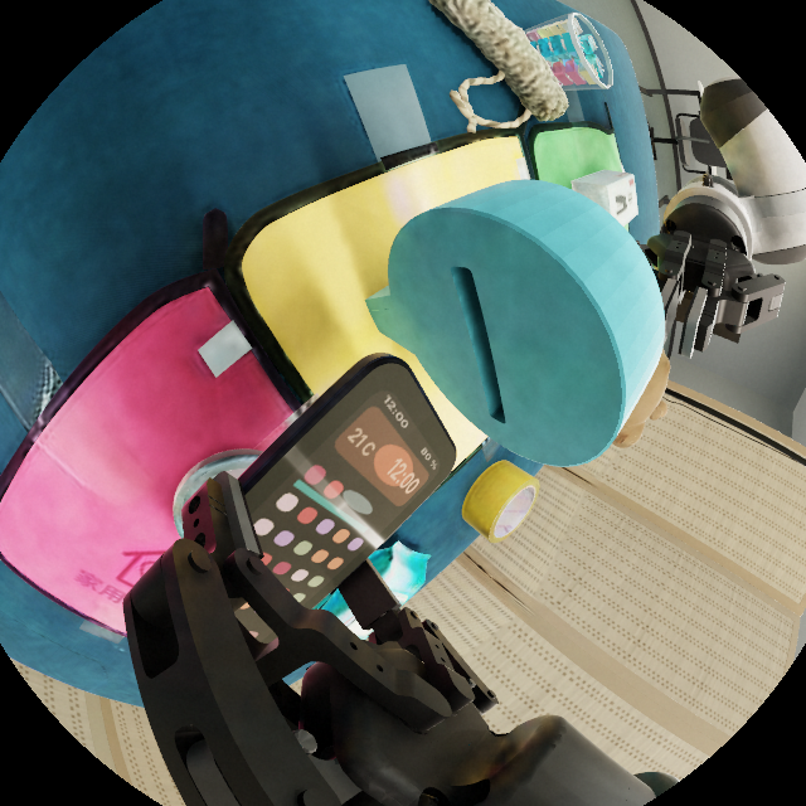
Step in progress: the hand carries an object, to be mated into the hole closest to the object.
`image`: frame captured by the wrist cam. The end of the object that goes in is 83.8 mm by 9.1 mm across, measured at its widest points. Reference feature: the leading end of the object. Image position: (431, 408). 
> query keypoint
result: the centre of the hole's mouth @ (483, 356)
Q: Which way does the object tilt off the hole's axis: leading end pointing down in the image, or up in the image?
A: up
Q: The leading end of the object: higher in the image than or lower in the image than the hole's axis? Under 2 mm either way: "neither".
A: lower
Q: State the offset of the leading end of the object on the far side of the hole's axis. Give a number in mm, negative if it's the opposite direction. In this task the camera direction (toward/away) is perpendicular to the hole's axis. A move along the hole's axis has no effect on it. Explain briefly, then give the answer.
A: Leading end at (431, 408), hole at (483, 356)
Gap along the axis ≈ 30.7 mm
Pushed straight in, it lands at (477, 369)
Its miss has a component of 13.0 px away from the camera
Scale that way ≈ 1.1 px/mm
Offset = 13.0 / 1.1 = 11.8 mm
Answer: 11.8
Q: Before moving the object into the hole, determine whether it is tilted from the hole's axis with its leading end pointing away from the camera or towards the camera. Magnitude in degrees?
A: 4° towards
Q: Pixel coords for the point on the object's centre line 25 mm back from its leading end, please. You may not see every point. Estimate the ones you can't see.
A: (392, 448)
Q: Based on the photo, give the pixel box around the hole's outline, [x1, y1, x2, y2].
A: [449, 265, 506, 425]
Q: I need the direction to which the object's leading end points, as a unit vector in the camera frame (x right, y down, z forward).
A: [0.69, -0.69, 0.21]
